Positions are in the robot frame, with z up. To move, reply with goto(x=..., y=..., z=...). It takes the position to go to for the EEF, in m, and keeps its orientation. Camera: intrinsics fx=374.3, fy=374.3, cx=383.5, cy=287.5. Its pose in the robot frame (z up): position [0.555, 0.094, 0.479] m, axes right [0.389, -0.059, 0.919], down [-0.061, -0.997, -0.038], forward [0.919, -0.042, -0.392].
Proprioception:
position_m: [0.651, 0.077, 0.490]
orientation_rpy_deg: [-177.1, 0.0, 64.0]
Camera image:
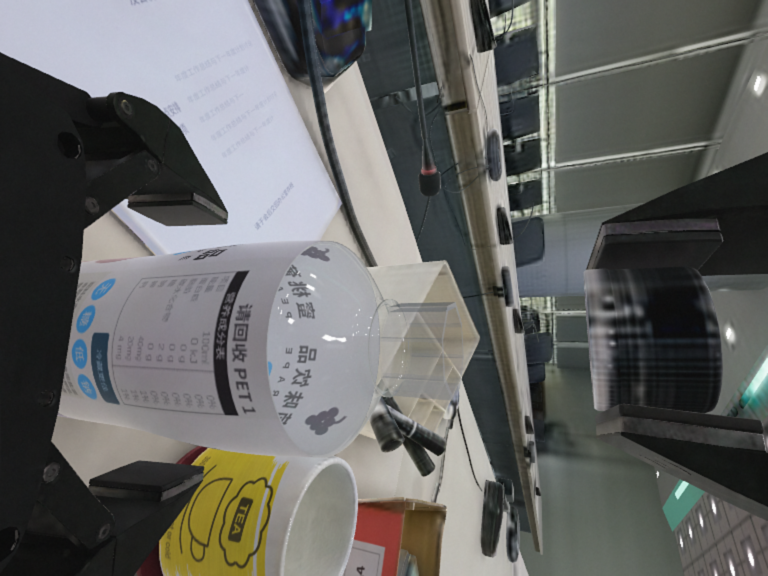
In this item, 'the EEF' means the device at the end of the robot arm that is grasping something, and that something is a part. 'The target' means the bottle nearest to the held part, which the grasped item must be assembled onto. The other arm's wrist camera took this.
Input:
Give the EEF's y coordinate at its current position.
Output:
0.077 m

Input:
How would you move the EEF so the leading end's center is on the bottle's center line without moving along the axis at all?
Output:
goto(x=0.652, y=0.073, z=0.490)

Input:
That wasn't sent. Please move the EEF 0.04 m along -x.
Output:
goto(x=0.611, y=0.077, z=0.490)
